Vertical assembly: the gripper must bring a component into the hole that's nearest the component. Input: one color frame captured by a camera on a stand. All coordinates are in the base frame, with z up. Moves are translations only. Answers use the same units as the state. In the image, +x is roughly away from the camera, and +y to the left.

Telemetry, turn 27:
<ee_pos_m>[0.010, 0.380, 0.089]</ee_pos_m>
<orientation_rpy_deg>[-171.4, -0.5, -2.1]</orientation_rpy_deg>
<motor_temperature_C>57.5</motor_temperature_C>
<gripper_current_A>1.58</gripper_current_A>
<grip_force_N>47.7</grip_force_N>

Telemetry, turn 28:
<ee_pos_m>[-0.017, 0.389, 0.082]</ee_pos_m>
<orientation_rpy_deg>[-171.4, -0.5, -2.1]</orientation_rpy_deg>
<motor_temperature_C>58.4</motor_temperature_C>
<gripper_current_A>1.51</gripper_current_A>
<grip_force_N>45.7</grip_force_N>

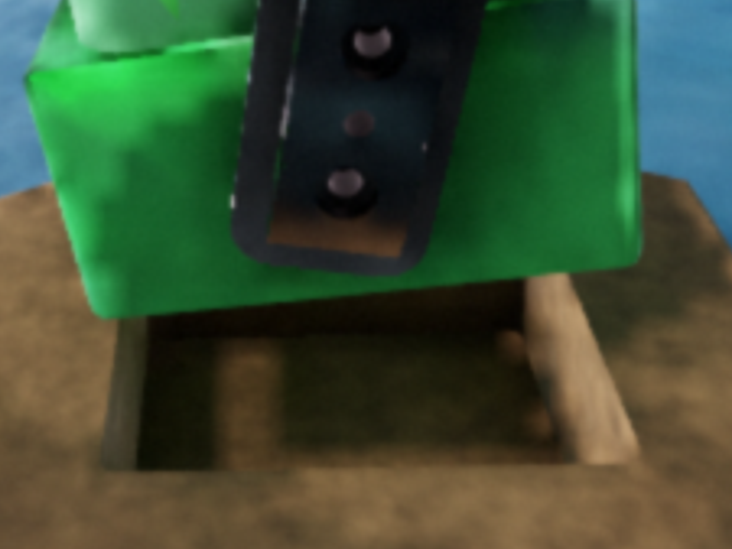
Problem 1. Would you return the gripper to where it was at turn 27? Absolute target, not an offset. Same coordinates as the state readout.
[0.010, 0.380, 0.089]
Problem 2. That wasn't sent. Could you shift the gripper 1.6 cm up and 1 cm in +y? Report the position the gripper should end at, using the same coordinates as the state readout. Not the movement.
[-0.017, 0.399, 0.098]
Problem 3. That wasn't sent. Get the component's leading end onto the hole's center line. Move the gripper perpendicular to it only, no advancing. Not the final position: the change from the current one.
[-0.007, 0.001, 0.000]
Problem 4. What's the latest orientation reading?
[-171.4, -0.5, -2.1]
